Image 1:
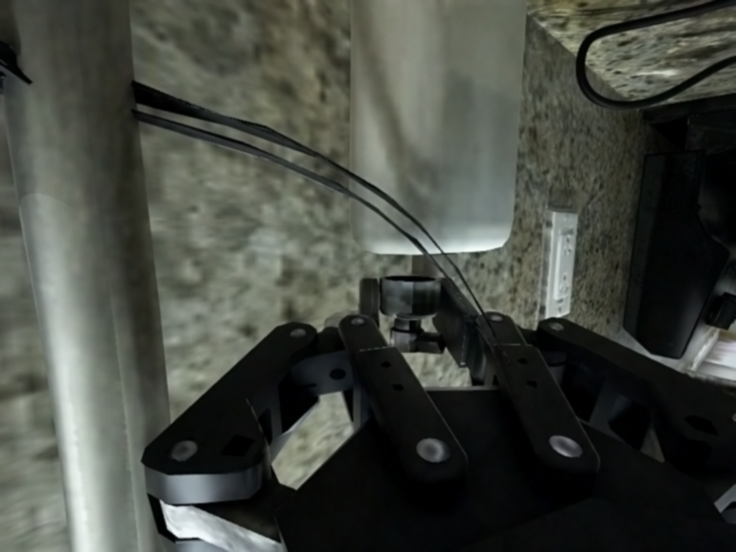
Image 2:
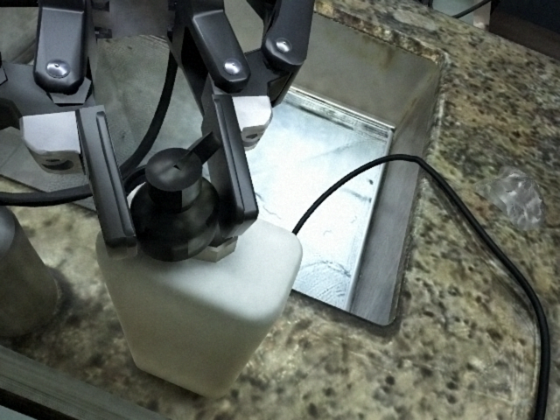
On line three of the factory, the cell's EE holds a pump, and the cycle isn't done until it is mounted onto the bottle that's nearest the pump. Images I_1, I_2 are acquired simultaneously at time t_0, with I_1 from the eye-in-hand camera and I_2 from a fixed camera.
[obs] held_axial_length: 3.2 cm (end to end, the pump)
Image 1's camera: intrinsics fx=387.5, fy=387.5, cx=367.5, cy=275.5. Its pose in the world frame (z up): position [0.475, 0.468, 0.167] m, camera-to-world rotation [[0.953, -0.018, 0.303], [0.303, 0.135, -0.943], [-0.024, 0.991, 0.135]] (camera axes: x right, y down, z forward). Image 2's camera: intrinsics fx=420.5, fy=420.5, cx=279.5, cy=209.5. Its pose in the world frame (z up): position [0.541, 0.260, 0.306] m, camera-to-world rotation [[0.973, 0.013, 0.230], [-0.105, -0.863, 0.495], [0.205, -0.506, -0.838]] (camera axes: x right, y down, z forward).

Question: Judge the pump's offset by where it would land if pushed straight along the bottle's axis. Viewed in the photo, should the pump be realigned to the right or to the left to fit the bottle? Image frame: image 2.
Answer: Right
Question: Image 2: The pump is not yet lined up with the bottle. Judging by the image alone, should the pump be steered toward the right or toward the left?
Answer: Toward the right
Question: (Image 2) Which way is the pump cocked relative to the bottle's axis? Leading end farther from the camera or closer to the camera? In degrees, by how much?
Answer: 0°
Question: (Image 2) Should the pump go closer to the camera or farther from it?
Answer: Farther
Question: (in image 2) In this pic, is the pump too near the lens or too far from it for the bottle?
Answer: Too near
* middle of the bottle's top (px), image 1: [435, 274]
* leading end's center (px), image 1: [410, 277]
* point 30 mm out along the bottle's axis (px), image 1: [431, 343]
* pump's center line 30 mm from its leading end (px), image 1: [406, 347]
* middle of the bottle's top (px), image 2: [210, 223]
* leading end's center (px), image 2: [176, 226]
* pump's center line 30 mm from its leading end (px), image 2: [174, 169]
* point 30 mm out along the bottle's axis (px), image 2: [218, 168]
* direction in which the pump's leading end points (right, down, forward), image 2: [-0.19, 0.50, 0.84]
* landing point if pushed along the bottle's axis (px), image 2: [176, 228]
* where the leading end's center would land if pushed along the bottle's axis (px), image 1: [410, 274]
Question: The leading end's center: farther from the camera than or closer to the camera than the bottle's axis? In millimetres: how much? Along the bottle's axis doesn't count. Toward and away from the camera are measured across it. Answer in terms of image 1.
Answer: closer, 3 mm
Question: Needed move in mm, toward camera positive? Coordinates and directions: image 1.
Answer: -3 mm
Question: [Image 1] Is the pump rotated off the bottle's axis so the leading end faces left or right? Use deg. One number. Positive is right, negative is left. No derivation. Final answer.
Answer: 1
